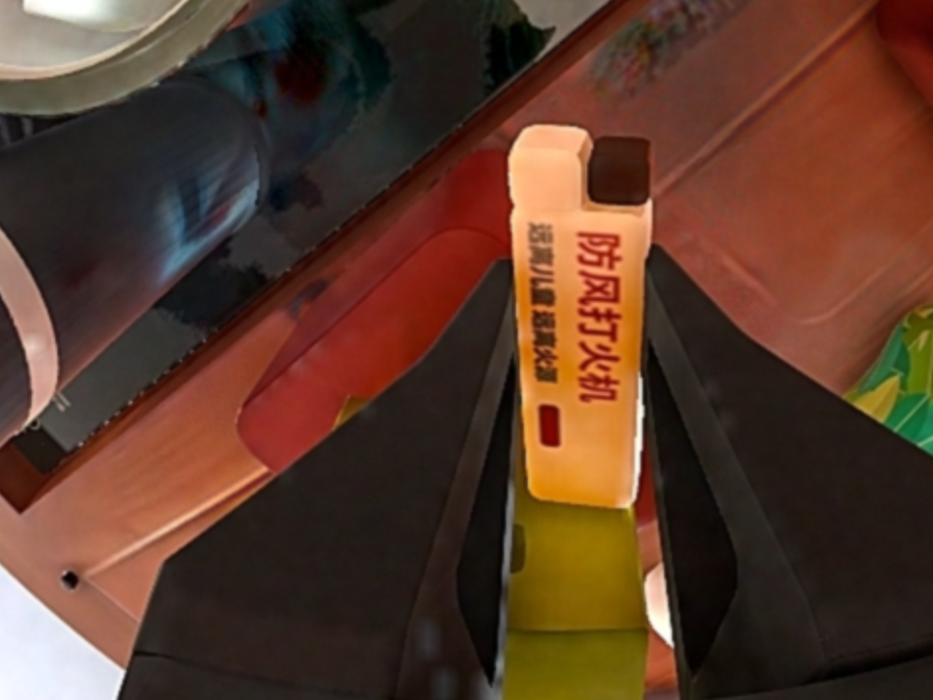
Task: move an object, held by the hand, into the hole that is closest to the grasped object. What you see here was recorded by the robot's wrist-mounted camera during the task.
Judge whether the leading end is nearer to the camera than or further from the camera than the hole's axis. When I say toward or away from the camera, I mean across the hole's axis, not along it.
further
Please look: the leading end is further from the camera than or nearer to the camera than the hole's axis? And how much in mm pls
13.2 mm further
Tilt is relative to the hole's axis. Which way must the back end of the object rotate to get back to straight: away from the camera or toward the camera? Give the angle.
Away from the camera, 7.2°
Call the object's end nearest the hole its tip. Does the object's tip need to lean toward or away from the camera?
It needs to lean toward the camera.
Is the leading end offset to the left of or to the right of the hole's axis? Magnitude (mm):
22.8 mm right
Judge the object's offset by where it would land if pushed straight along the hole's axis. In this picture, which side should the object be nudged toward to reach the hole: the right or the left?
It should be nudged toward the left.
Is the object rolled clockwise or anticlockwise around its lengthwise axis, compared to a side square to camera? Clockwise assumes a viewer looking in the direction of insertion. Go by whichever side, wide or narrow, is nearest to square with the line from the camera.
clockwise
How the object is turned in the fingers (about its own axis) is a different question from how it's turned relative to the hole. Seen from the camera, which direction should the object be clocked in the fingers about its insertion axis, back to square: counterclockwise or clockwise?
counterclockwise
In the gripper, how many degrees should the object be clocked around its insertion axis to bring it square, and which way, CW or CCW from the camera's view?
10.7° CCW
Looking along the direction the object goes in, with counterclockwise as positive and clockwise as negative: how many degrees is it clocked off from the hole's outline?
-10.3°
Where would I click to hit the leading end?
(584, 488)
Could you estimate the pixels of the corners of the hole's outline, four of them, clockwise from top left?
(402, 518), (526, 524), (524, 573), (389, 565)
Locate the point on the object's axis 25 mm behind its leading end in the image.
(583, 395)
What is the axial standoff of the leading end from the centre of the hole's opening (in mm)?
1.1
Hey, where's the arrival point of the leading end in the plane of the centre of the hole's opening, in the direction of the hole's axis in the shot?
(584, 492)
